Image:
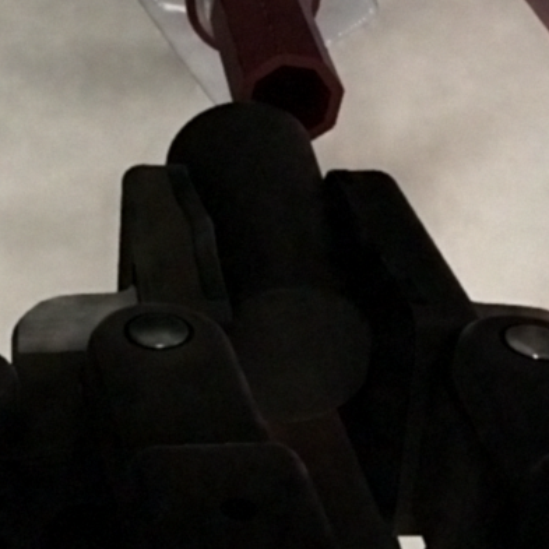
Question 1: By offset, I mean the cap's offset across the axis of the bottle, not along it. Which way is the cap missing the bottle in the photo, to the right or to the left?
It's missing it to the left.

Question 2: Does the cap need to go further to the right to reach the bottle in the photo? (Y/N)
Y

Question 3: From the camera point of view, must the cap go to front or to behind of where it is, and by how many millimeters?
To front, 2.0 mm

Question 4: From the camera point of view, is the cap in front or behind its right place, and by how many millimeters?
Behind, 2.0 mm

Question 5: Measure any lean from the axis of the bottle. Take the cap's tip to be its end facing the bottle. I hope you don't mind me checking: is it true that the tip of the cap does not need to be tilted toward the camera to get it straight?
Yes

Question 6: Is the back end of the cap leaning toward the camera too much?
No
